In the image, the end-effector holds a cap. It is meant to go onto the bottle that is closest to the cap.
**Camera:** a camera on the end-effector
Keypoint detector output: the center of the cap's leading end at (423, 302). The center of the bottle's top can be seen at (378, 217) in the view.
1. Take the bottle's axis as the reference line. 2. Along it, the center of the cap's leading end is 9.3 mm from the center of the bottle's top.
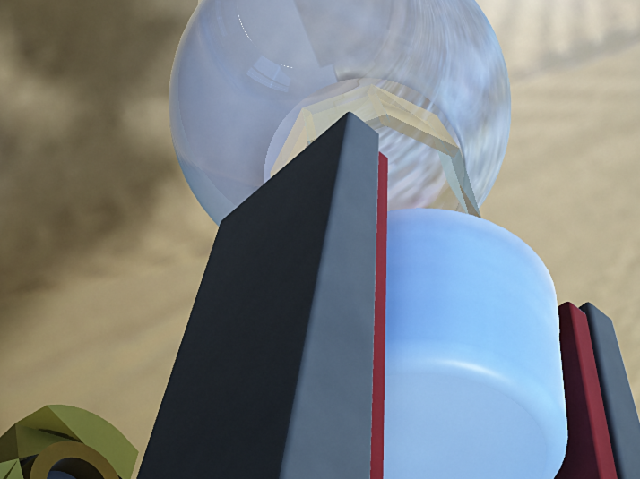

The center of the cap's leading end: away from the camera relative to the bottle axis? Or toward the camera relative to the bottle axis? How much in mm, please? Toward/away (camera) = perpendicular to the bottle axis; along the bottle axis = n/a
Away, 9 mm
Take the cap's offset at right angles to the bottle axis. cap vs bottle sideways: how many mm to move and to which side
2 mm, left
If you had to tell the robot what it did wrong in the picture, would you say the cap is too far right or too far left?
I'd say it's too far right.
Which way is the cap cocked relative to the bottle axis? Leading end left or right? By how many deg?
Right, 15°
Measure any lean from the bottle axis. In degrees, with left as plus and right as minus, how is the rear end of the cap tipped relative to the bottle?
+15°
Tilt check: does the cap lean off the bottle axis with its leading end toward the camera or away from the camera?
Toward
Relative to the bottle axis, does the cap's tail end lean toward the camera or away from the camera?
Away
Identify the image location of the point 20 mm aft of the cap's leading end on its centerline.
(420, 437)
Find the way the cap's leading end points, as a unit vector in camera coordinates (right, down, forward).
[0.04, -0.62, 0.78]
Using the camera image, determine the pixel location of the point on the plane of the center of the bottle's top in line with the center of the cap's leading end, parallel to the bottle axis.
(412, 274)
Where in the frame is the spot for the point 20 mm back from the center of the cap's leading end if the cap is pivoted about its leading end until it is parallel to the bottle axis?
(451, 378)
